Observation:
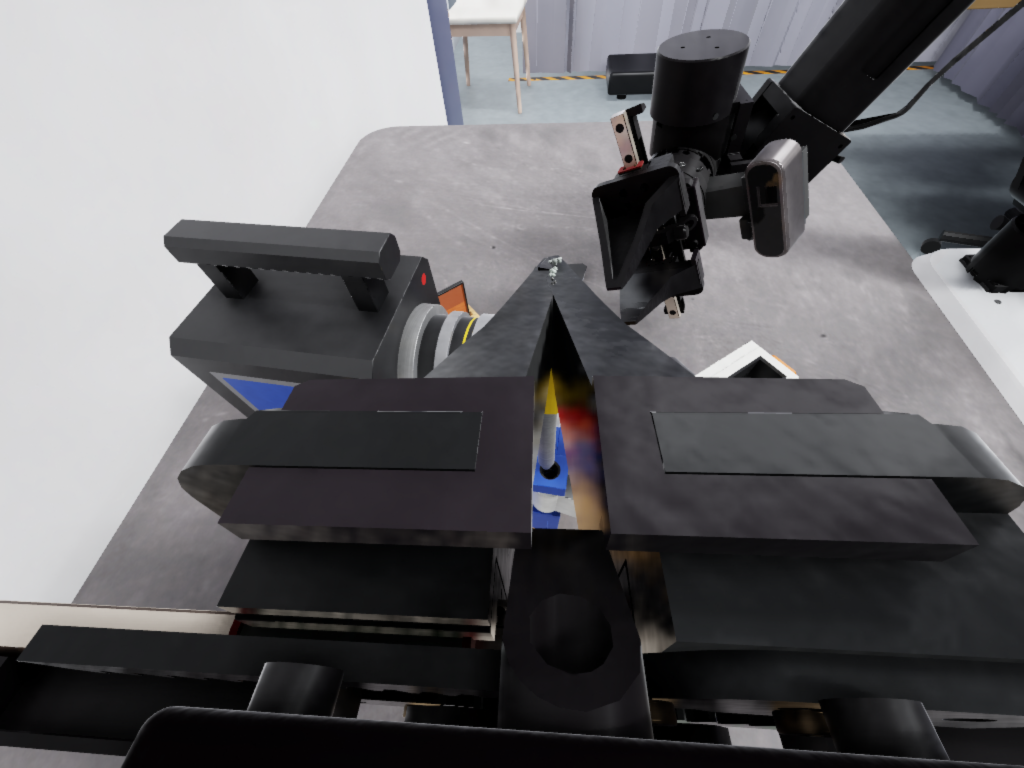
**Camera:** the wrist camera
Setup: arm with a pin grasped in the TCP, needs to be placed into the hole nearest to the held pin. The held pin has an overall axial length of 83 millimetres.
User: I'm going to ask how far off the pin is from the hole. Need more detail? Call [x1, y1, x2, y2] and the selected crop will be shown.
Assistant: [510, 420, 610, 520]
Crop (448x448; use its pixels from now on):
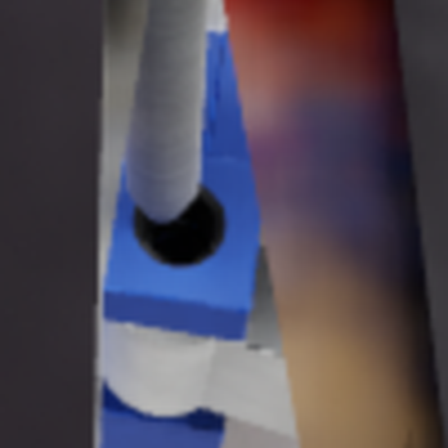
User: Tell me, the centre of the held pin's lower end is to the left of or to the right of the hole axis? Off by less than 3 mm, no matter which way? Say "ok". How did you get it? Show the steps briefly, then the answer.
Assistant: Leading end at (161, 203), hole at (179, 222)
Gap along the axis ≈ 5.3 mm
Pushed straight in, it lands at (160, 224)
Its miss has a component of 18.3 px left
Scale that way ≈ 10.06 px/mm
Offset = 18.3 / 10.06 = 1.8 mm
Answer: ok
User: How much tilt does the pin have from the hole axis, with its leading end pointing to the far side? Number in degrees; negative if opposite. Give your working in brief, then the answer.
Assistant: Leading end at (161, 203)
30 mm back along its center line: (164, 43)
If it were straight, that would be at (168, 62)
The difference has a component of 19.1 px to the far side
At about 10.67 px/mm, that's 19.1 / 10.67 = 1.8 mm
Its upper end leans asin(1.8 / 30) = 3° that way, so its leading end points to the near side
Answer: -3
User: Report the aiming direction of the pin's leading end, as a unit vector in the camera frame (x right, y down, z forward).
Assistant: [0.06, 0.61, 0.79]
